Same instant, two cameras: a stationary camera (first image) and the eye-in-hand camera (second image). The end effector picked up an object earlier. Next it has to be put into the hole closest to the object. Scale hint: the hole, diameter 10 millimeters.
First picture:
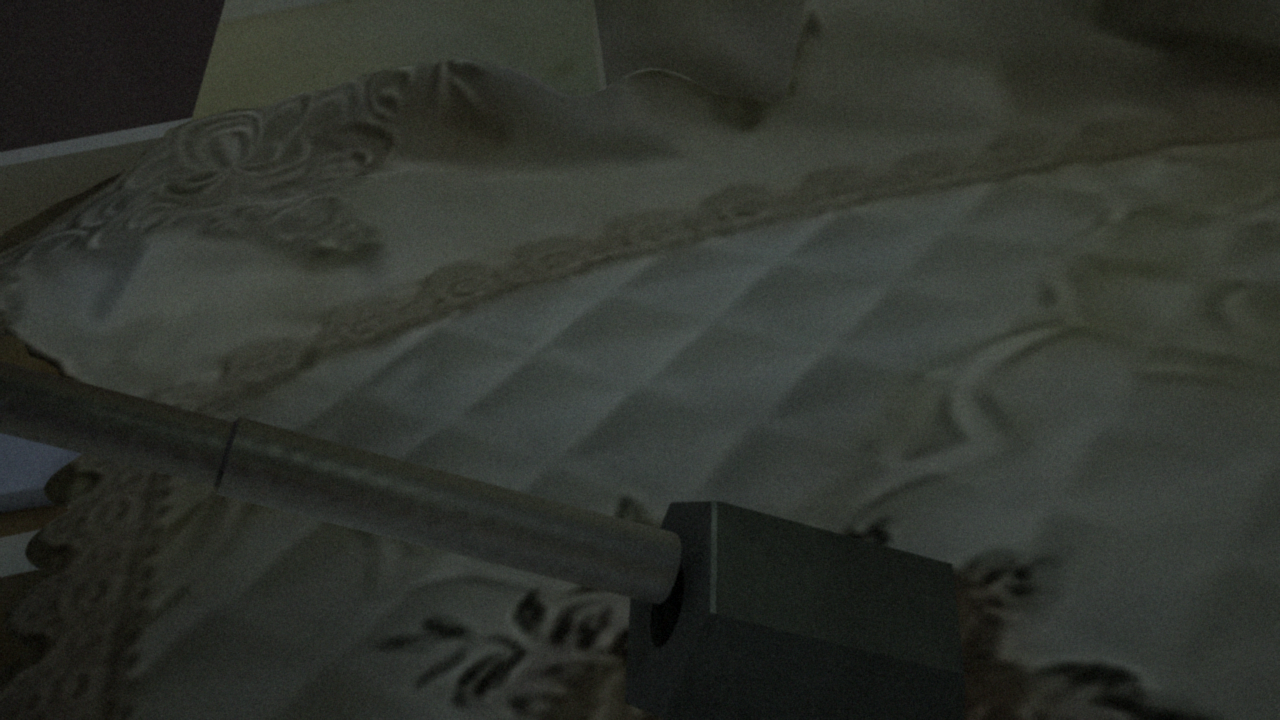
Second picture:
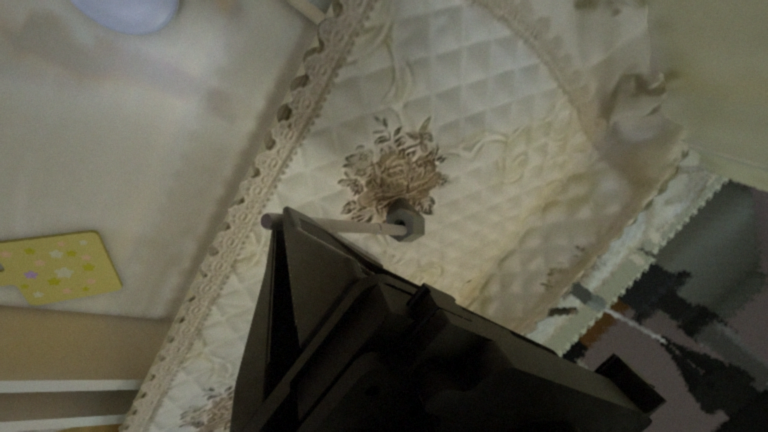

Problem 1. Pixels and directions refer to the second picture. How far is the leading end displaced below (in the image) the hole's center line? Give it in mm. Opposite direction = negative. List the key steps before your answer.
Leading end at [402, 230], hole at [399, 225]
Gap along the axis ≈ 2.6 mm
Pushed straight in, it lands at [403, 230]
Its miss has a component of 4.9 px toward the bottom of the picture
Scale that way ≈ 1.19 px/mm
Offset = 4.9 / 1.19 = 4.1 mm
Answer: 4.1
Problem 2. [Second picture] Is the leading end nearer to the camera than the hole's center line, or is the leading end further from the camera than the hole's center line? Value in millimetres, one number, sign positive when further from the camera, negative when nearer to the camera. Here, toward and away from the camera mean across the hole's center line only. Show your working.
The second picture: leading end at [402, 230], hole at [399, 225]
The first picture: leading end at [666, 568], hole at [666, 604]
Let g be the gap along the axis, d the offset away from the second picture's camera, and s the offset downward in the second picture
s ≈ 4.1 mm
In the second picture it looks -3.0 mm out along the axis: 0.38 g + 0.93 d - 0.02 s = -3.0
In the first picture it looks 1.0 mm out along the axis: 0.94 g + 0.02 d - 0.33 s = 1.0
Solving: g = 2.6 mm, d = -4.2 mm
Answer: -4.2
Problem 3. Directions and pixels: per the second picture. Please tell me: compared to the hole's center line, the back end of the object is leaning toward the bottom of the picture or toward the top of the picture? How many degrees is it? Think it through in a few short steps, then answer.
Leading end at [402, 230]
50 mm back along its center line: [375, 228]
If it were straight, that would be at [375, 228]
The difference has a component of 0.5 px toward the bottom of the picture
At about 1.47 px/mm, that's 0.5 / 1.47 = 0.3 mm
Its back end leans asin(0.3 / 50) = 0° that way
Answer: 0°
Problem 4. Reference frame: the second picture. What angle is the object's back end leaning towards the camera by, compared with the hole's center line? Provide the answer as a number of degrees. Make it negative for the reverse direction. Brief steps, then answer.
Leading end at [402, 230]
50 mm back along its center line: [375, 228]
If it were straight, that would be at [375, 228]
The difference has a component of 0.3 px nearer to the camera
At about 1.31 px/mm, that's 0.3 / 1.31 = 0.2 mm
Its back end leans asin(0.2 / 50) = 0° that way
Answer: 0
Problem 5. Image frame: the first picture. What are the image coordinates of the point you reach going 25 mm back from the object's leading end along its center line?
[455, 514]
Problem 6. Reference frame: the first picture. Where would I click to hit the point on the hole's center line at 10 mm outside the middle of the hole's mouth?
[586, 584]
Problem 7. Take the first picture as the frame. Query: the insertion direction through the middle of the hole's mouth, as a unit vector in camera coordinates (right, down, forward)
[0.92, 0.27, 0.27]
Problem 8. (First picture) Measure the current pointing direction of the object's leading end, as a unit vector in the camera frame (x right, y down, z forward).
[0.92, 0.28, 0.28]
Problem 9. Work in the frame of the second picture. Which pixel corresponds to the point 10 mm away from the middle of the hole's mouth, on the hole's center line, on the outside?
[394, 224]
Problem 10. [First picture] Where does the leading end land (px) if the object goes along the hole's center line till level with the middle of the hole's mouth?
[687, 573]
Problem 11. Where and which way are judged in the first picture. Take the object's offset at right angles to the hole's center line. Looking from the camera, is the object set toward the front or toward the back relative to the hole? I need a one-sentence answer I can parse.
It is set toward the front.
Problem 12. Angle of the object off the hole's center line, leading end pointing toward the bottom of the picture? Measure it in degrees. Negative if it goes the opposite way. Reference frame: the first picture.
0
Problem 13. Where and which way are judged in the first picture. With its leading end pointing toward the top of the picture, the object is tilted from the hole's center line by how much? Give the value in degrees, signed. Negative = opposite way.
0
